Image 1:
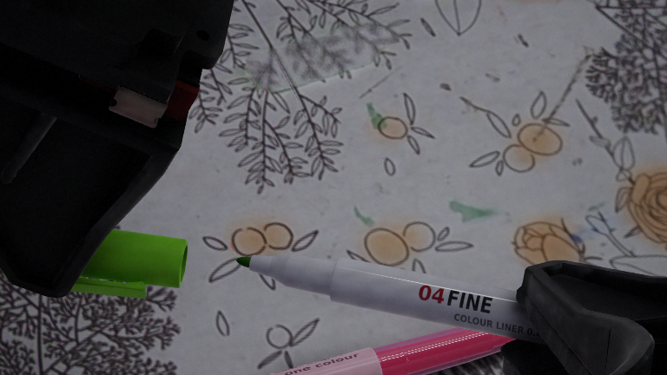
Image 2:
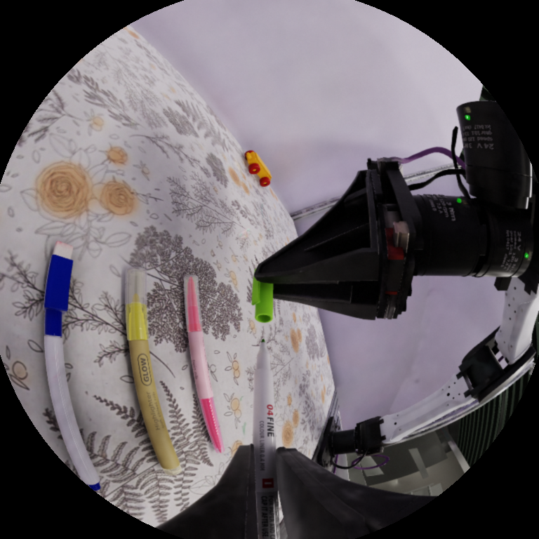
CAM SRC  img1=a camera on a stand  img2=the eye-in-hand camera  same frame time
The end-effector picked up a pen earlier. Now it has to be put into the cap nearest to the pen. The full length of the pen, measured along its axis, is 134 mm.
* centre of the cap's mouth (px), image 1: (183, 263)
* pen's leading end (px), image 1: (236, 259)
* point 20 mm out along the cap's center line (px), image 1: (271, 275)
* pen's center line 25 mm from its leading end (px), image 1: (342, 280)
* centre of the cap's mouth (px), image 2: (263, 318)
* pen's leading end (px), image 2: (263, 338)
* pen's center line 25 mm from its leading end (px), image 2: (263, 375)
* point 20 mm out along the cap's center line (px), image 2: (262, 348)
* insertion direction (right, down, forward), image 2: [0.01, -0.71, 0.71]
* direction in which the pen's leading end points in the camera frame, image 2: [-0.02, -0.54, 0.84]
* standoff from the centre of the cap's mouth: 11.4 mm
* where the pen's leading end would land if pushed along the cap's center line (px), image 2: (263, 322)
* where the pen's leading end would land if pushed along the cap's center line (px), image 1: (186, 253)
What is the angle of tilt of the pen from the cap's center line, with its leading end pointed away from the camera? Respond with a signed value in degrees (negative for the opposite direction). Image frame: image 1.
12
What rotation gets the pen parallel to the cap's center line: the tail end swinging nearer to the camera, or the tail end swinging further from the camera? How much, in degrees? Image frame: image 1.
12° further
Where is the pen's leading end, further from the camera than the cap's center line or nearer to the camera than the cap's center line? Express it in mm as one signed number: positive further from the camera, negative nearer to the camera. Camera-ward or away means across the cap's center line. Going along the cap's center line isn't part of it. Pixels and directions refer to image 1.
5.4
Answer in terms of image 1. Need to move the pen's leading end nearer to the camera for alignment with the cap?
yes
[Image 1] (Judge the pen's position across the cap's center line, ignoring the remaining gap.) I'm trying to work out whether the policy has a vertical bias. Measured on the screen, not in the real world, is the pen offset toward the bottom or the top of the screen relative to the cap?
Top
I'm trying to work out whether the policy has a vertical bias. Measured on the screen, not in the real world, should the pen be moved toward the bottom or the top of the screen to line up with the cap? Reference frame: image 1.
Bottom
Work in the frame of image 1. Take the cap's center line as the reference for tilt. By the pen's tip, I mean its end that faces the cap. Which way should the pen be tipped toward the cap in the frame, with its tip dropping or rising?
dropping
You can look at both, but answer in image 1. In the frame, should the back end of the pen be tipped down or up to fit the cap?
up
